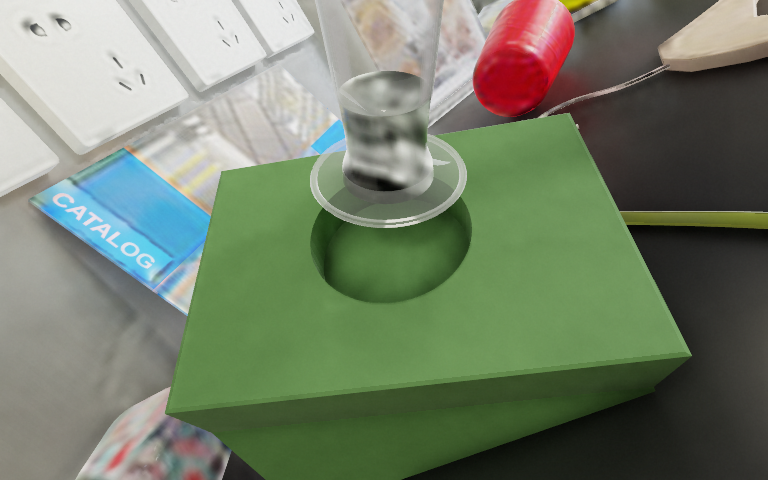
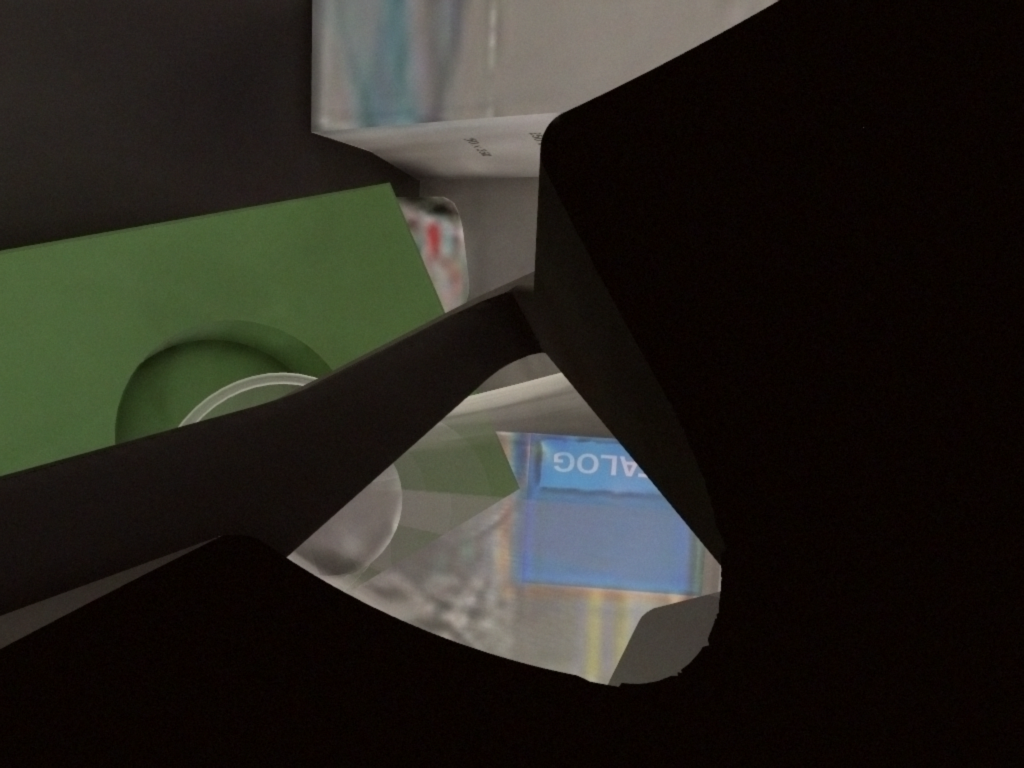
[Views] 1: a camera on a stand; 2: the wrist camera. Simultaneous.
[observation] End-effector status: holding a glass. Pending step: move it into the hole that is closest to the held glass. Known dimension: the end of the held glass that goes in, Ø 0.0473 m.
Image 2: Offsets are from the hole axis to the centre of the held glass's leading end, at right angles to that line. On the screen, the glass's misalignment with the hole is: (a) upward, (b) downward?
(b) downward

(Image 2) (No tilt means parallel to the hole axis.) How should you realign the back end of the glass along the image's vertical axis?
Tilt it up

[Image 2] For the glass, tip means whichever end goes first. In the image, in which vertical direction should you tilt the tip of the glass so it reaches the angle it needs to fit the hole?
Down

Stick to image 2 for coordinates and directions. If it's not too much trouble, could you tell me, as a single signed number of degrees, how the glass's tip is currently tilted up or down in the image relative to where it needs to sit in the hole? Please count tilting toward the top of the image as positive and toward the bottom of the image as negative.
+8°

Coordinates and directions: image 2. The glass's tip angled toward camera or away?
away

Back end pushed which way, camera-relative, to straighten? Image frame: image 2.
Away from the camera.
